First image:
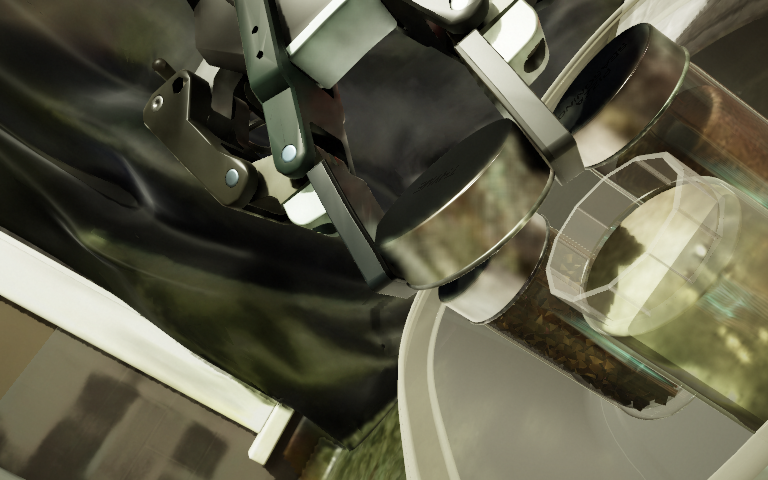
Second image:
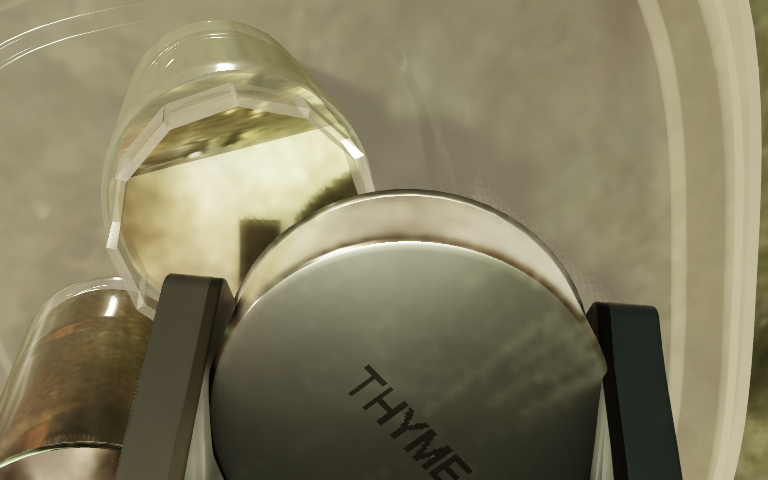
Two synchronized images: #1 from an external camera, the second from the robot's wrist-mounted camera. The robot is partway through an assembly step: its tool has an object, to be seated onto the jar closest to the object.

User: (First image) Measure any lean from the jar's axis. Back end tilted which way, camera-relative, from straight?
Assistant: Toward the camera.
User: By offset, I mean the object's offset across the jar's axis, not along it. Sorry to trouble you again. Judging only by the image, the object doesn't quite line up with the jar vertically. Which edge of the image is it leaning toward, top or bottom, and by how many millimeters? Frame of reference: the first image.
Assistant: Bottom, 15.6 mm
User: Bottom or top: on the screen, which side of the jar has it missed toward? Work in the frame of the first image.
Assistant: bottom
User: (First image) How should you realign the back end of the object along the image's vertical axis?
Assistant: Tilt it down
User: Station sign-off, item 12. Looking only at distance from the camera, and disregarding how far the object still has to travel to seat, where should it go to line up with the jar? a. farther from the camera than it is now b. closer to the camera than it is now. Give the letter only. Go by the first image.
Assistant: b
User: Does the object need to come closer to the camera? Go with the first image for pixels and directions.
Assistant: Yes.
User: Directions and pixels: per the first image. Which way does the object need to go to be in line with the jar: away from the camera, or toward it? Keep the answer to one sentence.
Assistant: It needs to go toward the camera.
